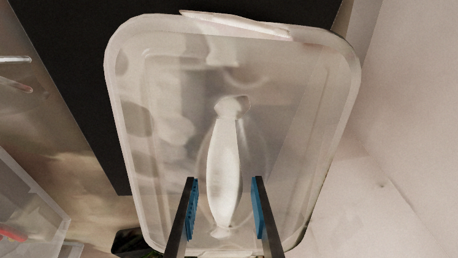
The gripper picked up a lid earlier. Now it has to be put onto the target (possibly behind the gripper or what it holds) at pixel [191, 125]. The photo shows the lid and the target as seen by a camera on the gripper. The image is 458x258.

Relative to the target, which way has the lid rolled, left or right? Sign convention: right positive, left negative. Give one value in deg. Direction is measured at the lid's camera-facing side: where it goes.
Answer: -2
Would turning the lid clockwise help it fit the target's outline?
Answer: Yes.
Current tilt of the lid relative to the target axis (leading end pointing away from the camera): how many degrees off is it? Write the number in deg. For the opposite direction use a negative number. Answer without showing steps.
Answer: 15
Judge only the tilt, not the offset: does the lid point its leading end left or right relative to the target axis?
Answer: Right
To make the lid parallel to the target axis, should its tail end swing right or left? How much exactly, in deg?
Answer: Right, 4°
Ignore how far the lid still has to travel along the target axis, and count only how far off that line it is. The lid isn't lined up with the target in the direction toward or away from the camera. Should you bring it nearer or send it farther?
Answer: Nearer
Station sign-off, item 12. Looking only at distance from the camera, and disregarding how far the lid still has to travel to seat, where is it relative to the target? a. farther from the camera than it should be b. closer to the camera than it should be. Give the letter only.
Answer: a
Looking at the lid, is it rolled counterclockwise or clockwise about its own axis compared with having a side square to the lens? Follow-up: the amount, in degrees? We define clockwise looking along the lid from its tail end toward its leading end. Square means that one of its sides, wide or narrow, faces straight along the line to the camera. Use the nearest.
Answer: Clockwise, 4°
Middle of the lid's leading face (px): (229, 171)
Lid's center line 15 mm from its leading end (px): (229, 182)
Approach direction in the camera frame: [-0.10, -0.69, 0.72]
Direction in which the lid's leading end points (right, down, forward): [-0.04, -0.48, 0.88]
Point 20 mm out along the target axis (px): (190, 140)
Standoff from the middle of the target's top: 37.5 mm
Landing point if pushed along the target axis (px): (227, 143)
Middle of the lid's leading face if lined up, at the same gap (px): (188, 154)
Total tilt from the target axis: 15°
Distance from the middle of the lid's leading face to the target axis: 45.3 mm
